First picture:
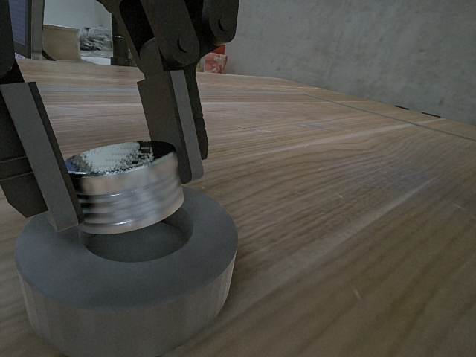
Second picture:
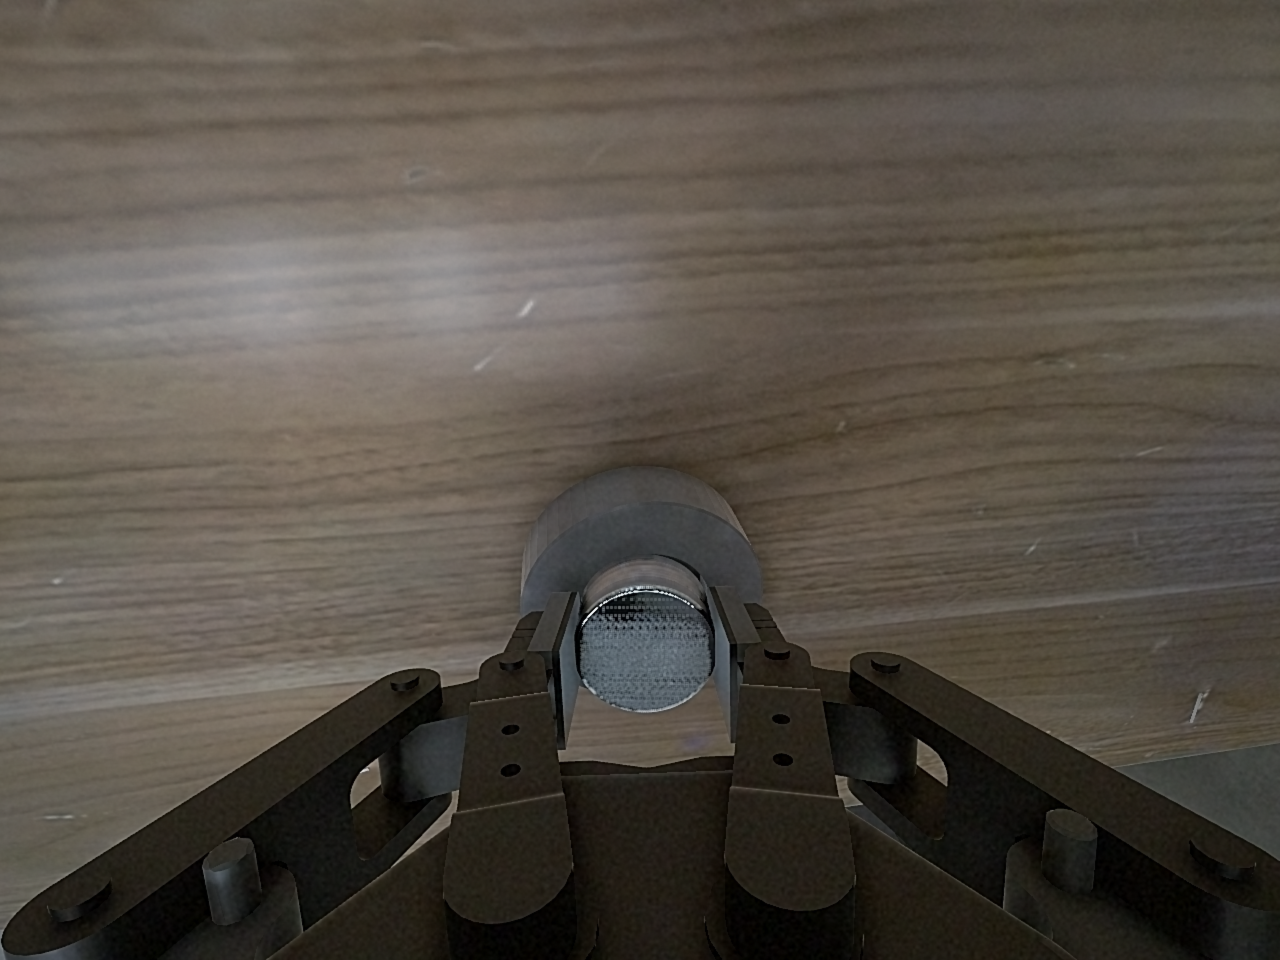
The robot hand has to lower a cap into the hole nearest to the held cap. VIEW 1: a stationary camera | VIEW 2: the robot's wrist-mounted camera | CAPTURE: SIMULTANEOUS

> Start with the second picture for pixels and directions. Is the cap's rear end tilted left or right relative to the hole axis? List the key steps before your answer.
Leading end at (644, 614)
10 mm back along its center line: (644, 633)
If it were straight, that would be at (649, 640)
The difference has a component of 3.6 px left
At about 3.93 px/mm, that's 3.6 / 3.93 = 0.9 mm
Its rear end leans asin(0.9 / 10) = 5° that way, so its leading end points right
Answer: left
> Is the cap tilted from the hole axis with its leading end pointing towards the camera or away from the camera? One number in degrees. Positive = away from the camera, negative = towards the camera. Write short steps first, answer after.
If it were straight, the cap would be seen about 42° from end-on
It's seen about 29° from end-on
Its rear end leans 42 - 29 = 13° towards the camera, so its leading end points away from the camera
Answer: 13
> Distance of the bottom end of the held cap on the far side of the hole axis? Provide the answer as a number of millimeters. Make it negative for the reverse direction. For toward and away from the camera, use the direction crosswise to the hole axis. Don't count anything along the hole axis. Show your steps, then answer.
The second picture: leading end at (644, 614), hole at (645, 608)
The first picture: leading end at (132, 205), hole at (139, 224)
Let g be the gap along the axis, d the offset away from the second picture's camera, and s the offset to the right in the second picture
s ≈ -0.6 mm
In the second picture it looks 1.4 mm out along the axis: 0.66 g + 0.75 d = 1.4
In the first picture it looks 6.5 mm out along the axis: 0.81 g - 0.48 d + 0.33 s = 6.5
Solving: g = 6.2 mm, d = -3.6 mm
Answer: -3.6
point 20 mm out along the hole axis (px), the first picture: (140, 172)
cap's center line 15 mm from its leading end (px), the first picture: (122, 164)
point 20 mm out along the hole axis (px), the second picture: (656, 660)
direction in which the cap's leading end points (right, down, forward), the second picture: [-0.01, -0.29, 0.96]
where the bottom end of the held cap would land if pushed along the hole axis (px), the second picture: (640, 599)
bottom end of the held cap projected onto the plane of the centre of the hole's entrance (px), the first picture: (132, 220)
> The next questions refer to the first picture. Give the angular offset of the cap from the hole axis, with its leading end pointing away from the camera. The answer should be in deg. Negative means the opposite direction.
-8
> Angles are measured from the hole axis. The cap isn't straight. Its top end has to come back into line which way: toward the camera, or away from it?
toward
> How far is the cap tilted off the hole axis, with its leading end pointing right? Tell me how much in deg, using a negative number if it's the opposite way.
12
